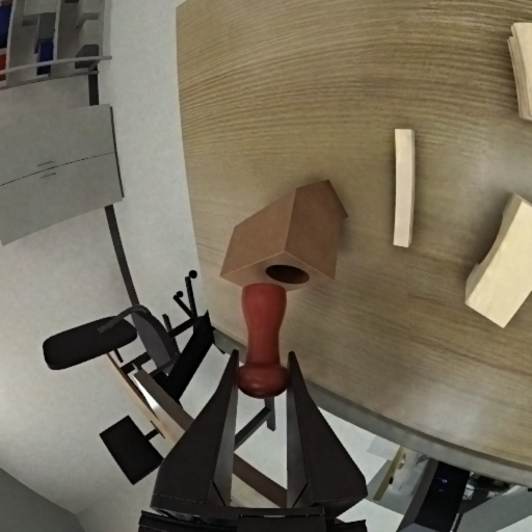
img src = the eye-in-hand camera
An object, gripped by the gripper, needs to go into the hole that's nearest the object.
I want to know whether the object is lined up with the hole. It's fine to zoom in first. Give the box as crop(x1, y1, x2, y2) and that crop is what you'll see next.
crop(130, 220, 360, 450)
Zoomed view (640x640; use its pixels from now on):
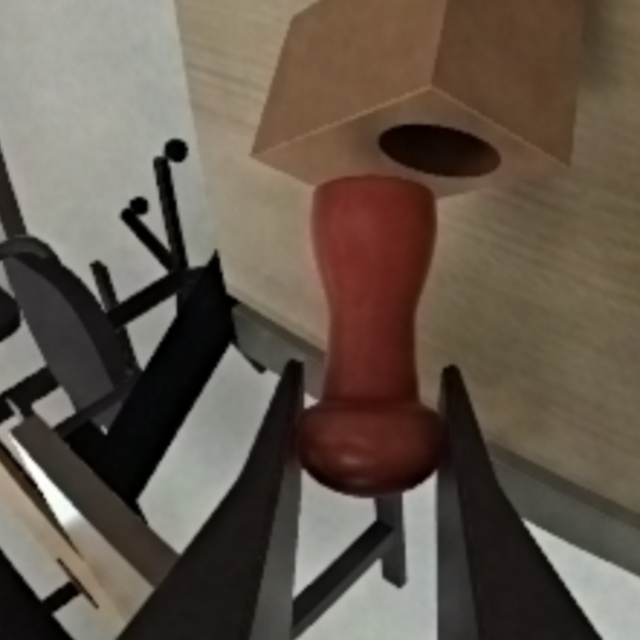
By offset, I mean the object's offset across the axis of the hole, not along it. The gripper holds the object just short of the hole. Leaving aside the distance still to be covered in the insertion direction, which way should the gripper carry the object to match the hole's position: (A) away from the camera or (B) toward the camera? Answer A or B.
A
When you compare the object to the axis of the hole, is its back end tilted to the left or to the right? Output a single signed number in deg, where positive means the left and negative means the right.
-11
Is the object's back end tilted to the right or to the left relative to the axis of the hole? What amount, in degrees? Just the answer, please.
right, 11 degrees
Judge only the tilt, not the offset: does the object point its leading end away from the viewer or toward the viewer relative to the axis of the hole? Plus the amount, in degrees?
toward, 1 degree
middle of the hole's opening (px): (439, 152)
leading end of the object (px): (373, 194)
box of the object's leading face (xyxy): [311, 173, 435, 212]
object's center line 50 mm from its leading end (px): (369, 456)
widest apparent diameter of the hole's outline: 125 px
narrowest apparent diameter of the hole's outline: 49 px
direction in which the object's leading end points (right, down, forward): [0.01, -0.92, 0.40]
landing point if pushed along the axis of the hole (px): (386, 136)
